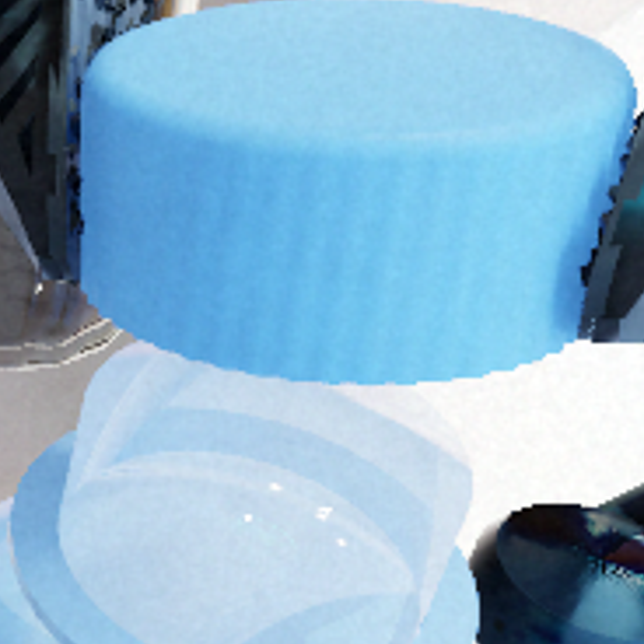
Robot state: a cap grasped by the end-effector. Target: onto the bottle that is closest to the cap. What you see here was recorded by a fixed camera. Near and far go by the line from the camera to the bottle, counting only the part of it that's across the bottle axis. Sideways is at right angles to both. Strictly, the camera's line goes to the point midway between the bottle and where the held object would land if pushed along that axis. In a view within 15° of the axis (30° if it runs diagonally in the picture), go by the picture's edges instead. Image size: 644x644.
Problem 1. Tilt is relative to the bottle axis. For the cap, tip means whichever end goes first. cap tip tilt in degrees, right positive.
11

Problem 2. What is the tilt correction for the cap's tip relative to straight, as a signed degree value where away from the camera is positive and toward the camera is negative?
+8°

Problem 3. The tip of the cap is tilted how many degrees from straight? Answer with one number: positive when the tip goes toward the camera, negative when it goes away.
+8°

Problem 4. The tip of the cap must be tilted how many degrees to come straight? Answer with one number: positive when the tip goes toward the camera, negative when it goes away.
-8°
